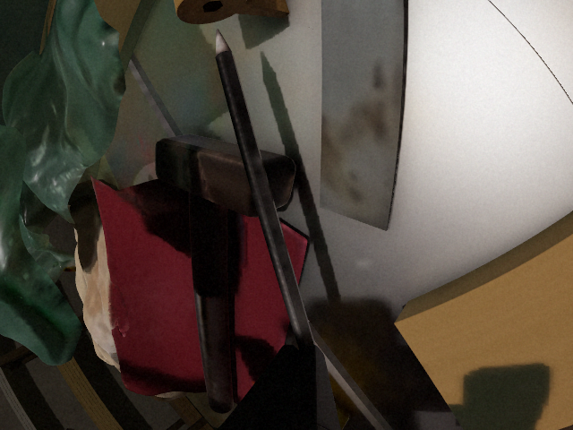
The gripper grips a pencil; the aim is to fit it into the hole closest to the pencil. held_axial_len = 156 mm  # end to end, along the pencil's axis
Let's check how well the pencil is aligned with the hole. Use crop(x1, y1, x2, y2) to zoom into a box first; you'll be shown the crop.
crop(170, 0, 280, 110)
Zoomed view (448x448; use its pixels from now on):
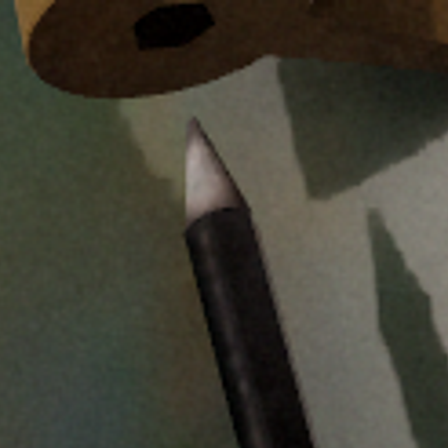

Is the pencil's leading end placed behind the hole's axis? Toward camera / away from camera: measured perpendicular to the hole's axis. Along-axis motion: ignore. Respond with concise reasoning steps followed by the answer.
Leading end at [192, 120], hole at [170, 26]
Gap along the axis ≈ 5.9 mm
Pushed straight in, it lands at [180, 72]
Its miss has a component of 46.8 px away from the viewer
Scale that way ≈ 4.98 px/mm
Offset = 46.8 / 4.98 = 9.4 mm
Answer: Yes

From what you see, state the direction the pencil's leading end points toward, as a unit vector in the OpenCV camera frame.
[-0.27, -0.96, -0.12]

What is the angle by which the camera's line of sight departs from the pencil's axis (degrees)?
59°

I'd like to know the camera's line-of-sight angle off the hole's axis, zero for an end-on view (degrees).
58°

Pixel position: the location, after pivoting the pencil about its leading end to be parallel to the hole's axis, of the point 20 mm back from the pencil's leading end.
[235, 298]
